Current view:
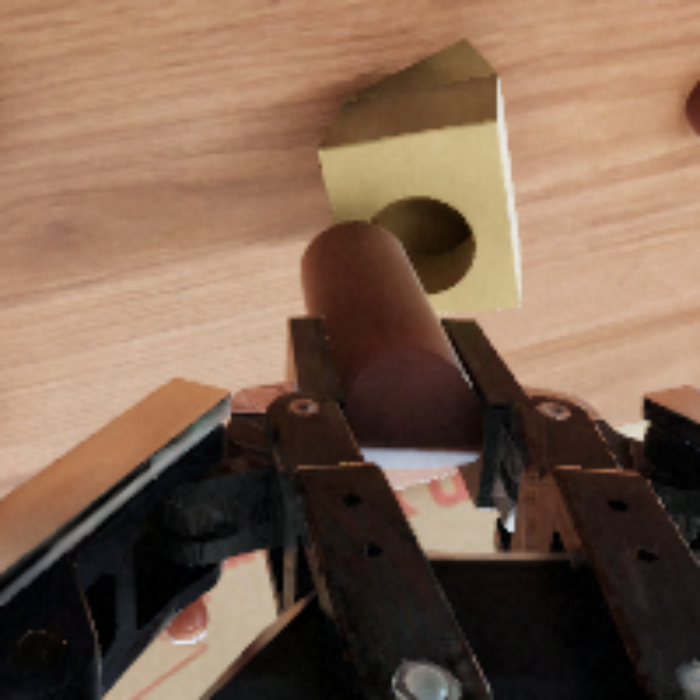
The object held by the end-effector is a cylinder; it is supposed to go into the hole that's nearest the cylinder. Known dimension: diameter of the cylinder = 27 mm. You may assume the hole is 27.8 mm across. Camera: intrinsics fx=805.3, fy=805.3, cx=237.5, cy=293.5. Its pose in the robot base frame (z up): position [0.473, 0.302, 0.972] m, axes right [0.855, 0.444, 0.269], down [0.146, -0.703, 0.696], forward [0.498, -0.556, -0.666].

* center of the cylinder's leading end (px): (352, 270)
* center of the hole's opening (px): (418, 247)
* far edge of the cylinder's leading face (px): (342, 317)
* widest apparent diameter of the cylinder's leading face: 108 px
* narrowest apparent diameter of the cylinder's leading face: 96 px
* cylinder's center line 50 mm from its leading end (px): (386, 372)
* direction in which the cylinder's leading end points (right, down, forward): [0.00, -0.43, 0.90]
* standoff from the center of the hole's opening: 7.0 mm
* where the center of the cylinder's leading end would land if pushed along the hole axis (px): (356, 258)
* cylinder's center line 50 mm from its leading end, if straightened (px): (314, 384)
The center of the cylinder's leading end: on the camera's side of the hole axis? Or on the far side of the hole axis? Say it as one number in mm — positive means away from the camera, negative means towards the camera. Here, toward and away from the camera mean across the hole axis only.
7.1
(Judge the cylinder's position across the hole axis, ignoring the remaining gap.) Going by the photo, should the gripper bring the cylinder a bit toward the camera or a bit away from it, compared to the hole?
A bit toward the camera, 7.1 mm.
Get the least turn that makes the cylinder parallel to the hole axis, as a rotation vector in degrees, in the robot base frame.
[10, -12, 7]
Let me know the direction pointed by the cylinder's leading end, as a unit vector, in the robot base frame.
[0.38, -0.20, -0.90]
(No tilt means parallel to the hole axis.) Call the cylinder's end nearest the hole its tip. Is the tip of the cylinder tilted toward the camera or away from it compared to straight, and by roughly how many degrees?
Away from the camera, 7°
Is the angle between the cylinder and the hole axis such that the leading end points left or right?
left
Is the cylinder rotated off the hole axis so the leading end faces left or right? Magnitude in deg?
left, 15°
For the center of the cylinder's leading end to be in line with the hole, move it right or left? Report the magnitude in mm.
right, 14.3 mm
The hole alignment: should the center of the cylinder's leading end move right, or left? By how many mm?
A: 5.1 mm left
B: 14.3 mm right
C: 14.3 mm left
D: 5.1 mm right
B
